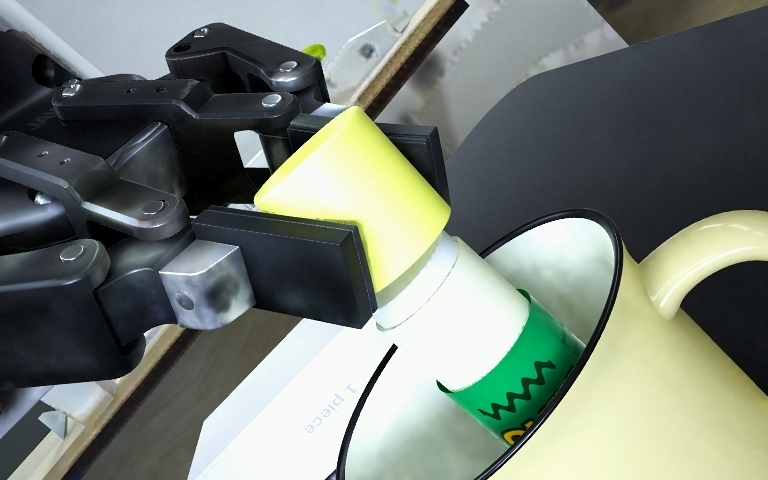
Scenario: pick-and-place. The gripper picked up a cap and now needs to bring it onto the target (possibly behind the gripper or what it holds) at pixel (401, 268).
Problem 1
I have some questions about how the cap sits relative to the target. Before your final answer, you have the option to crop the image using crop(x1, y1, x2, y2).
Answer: crop(240, 130, 530, 420)
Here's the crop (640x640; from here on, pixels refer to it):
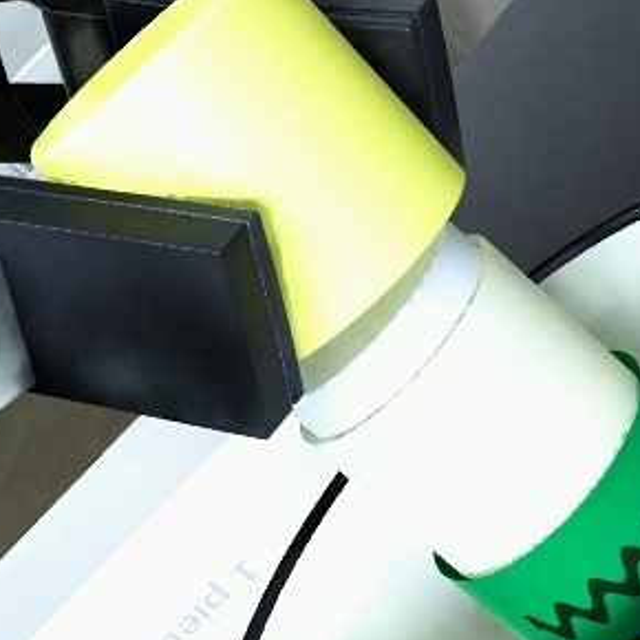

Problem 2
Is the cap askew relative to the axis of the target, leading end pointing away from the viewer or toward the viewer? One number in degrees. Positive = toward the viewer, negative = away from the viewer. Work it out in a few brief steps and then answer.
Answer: If it were straight, the cap would be seen about 75° from end-on
It's seen about 76° from end-on
Its rear end leans 76 - 75 = 1° away from the viewer, so its leading end points toward the viewer
Answer: 1

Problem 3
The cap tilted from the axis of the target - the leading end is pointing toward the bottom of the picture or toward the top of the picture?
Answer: down

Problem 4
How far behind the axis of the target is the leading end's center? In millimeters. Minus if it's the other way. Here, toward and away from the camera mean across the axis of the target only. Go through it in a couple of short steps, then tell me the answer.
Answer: Leading end at (348, 273), target at (356, 306)
Gap along the axis ≈ 3.3 mm
Pushed straight on, it lands at (372, 294)
Its miss has a component of 5.0 px toward the viewer
Scale that way ≈ 2.86 px/mm
Offset = 5.0 / 2.86 = 1.7 mm
Answer: -1.7
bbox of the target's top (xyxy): [271, 210, 443, 404]
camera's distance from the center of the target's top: 19.3 cm
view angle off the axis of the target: 74°
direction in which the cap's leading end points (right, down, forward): [0.66, 0.72, 0.22]
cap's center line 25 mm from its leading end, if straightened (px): (156, 105)
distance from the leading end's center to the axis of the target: 2.6 mm
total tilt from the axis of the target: 6°
